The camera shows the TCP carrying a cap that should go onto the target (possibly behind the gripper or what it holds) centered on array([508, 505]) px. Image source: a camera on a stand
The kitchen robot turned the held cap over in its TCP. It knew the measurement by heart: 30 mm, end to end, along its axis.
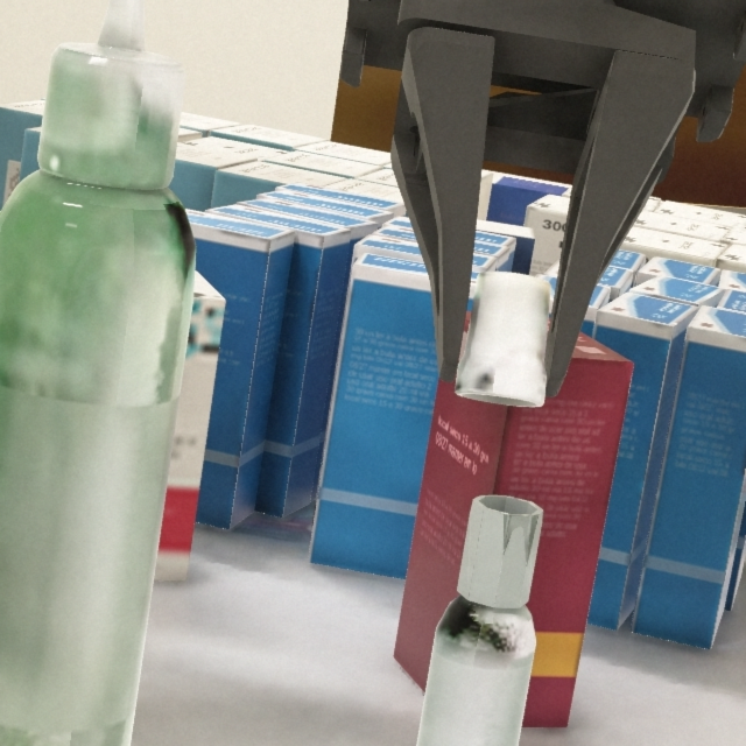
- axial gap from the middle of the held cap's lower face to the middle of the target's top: 25.3 mm
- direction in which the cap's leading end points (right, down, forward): [-0.14, 0.99, -0.10]
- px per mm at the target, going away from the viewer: 1.1
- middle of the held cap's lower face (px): (498, 400)
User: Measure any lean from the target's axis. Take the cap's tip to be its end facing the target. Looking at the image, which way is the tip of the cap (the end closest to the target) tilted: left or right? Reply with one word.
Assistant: right
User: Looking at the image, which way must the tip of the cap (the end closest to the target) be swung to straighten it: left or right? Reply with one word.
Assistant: left
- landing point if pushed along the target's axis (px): (481, 501)
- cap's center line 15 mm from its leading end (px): (507, 338)
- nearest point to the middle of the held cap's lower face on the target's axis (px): (525, 404)
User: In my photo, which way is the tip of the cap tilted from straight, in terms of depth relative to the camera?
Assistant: Toward the camera
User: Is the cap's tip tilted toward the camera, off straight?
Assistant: Yes.
